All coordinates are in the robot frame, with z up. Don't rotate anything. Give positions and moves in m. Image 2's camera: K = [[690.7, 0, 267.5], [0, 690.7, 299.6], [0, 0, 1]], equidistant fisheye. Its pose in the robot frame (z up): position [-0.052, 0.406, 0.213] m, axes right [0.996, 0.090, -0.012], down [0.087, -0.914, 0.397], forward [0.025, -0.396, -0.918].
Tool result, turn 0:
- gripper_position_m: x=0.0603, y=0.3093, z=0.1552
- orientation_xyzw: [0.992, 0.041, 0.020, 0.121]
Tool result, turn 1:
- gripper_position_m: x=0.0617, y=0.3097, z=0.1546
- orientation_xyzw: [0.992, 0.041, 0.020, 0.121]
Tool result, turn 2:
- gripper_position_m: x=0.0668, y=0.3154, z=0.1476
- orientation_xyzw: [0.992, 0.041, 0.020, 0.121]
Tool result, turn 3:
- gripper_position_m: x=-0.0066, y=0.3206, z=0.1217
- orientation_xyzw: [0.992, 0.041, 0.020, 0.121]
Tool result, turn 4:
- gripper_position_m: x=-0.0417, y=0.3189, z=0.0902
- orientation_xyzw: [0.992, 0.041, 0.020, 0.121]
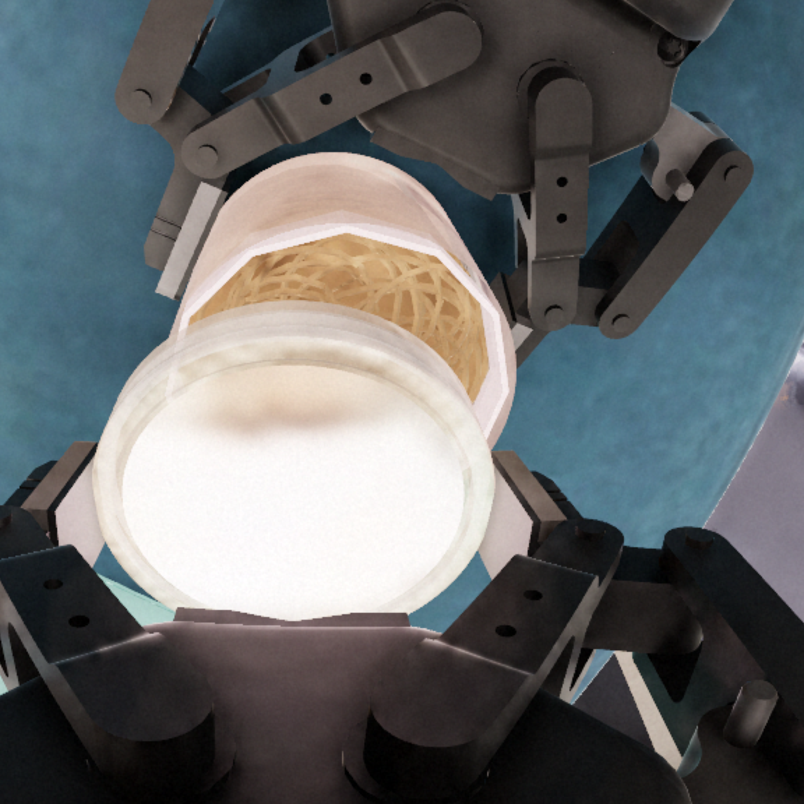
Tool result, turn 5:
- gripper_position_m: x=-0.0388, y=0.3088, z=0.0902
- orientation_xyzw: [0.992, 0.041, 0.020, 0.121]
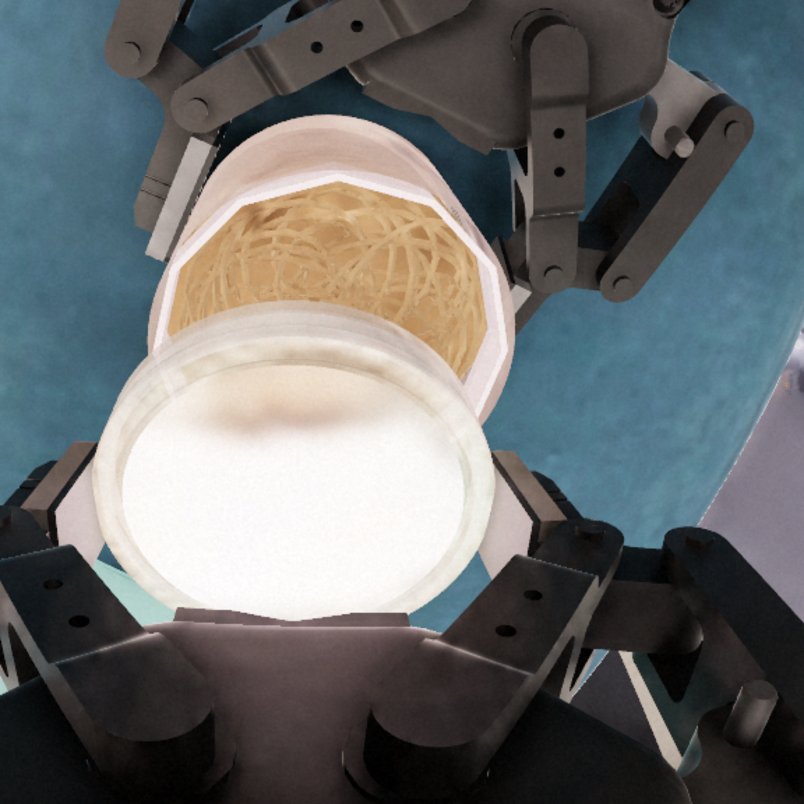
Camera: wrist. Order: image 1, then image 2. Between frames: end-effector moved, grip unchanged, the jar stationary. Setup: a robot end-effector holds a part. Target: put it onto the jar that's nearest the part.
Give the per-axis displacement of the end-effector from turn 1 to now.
x=-0.1005, y=-0.0009, z=-0.0644
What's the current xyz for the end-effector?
x=-0.0388, y=0.3088, z=0.0902
